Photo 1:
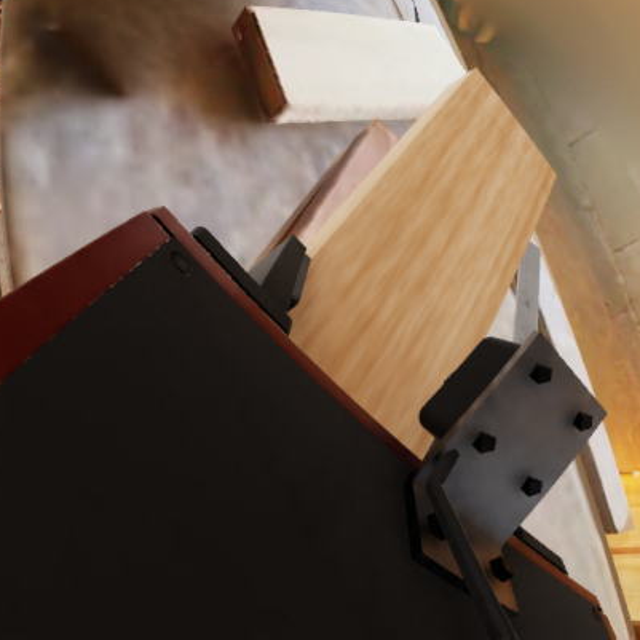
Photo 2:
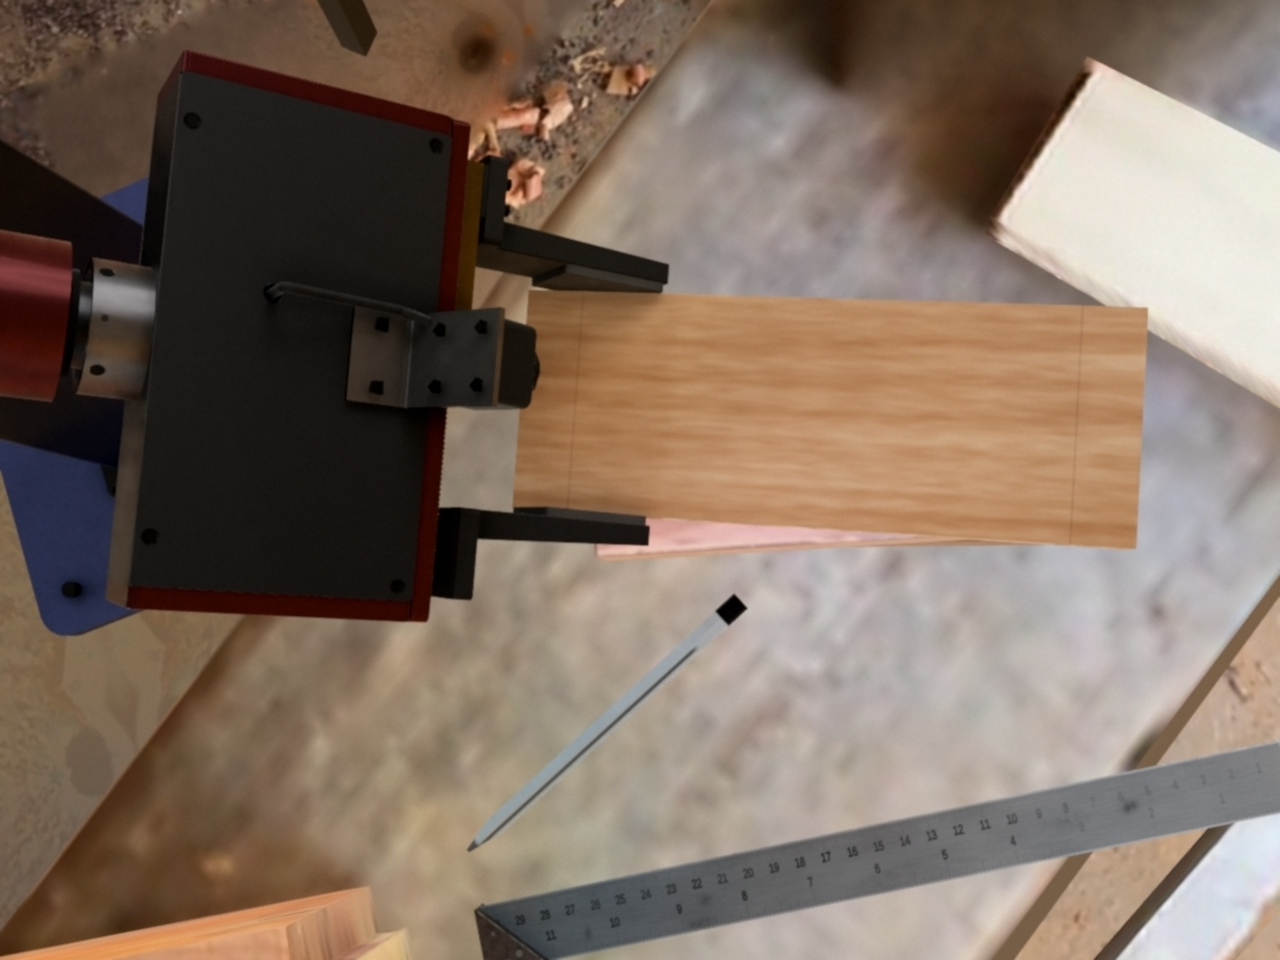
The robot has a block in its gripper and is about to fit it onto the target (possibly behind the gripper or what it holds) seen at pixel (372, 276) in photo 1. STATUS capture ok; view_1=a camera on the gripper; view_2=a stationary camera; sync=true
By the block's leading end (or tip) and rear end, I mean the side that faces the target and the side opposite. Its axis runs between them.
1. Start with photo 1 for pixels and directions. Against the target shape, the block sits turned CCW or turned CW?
CW

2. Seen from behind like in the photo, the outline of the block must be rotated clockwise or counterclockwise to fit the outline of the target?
counterclockwise

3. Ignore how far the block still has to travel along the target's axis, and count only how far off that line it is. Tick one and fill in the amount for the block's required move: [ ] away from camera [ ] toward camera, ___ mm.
Away from camera, 1.0 mm

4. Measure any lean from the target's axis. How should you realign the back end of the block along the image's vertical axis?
Tilt it up

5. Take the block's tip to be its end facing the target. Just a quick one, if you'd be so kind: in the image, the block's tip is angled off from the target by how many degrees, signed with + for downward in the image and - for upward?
-4°
